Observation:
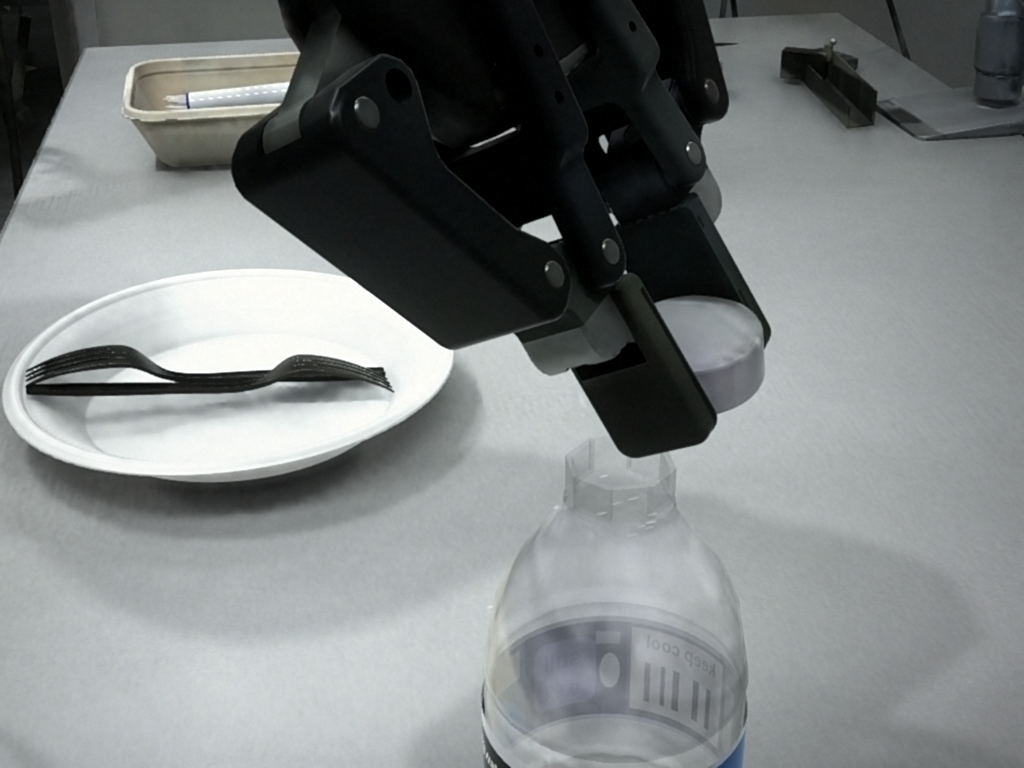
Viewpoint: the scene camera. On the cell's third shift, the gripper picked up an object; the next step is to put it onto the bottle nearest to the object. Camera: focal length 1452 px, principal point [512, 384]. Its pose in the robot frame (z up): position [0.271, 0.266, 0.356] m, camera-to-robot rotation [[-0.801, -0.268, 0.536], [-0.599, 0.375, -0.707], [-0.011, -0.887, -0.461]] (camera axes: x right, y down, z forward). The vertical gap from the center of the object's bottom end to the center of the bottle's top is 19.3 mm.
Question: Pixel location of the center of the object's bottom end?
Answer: [694, 378]
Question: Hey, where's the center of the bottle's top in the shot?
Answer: [620, 461]
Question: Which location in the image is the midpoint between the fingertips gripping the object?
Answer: [700, 397]
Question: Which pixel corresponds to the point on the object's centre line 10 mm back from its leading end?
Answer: [691, 338]
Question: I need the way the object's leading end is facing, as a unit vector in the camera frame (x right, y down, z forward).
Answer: [0.14, 0.82, 0.56]
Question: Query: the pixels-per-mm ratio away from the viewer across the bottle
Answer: 2.3
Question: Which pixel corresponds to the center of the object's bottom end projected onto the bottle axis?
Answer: [622, 382]
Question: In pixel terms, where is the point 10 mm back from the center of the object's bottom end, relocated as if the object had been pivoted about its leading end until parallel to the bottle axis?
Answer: [696, 335]
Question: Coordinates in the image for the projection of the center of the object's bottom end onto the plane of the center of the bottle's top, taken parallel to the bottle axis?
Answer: [690, 457]
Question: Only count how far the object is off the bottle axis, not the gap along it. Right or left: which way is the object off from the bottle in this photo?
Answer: It's off to the right.
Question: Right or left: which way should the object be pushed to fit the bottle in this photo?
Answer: It should be pushed to the left.
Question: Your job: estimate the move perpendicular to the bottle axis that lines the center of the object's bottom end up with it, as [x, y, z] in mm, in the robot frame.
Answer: [11.4, 10.2, 0.0]
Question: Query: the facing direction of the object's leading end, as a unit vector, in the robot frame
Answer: [-0.03, -0.17, -0.99]
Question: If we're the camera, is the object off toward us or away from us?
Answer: away from us
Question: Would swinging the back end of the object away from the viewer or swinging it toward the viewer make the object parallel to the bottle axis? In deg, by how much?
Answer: Away, 8°
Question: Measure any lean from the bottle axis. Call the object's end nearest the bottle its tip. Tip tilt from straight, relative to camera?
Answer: 8° away from the camera.
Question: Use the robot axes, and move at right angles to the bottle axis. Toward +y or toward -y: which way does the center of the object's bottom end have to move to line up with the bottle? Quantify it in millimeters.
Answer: +y, 10.2 mm
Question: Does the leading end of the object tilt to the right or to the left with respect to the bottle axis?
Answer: Right
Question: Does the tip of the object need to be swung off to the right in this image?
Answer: No.
